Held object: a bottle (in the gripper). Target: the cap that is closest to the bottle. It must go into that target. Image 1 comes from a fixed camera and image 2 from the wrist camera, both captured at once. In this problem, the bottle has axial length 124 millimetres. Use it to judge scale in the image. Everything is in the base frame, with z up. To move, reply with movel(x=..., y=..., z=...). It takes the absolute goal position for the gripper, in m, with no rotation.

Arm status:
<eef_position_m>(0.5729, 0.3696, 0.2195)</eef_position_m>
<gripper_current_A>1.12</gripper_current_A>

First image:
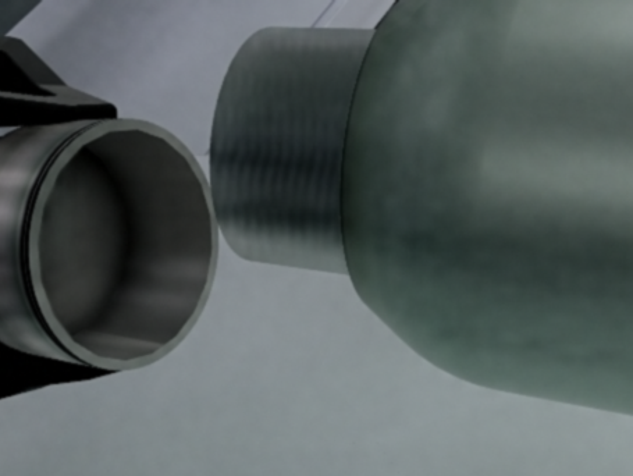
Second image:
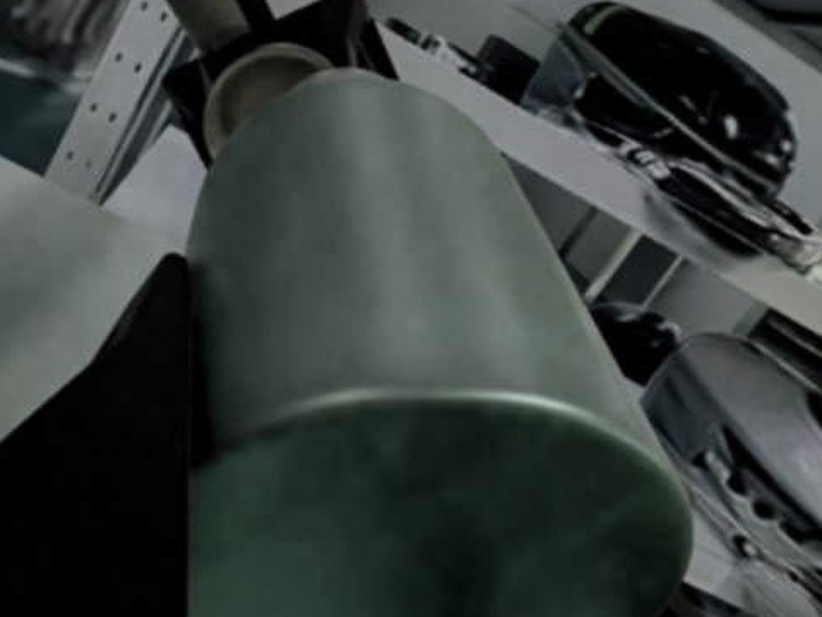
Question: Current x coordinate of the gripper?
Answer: 0.5729
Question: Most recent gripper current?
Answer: 1.12 A
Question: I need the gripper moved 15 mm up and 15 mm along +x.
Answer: movel(x=0.5879, y=0.3696, z=0.2345)
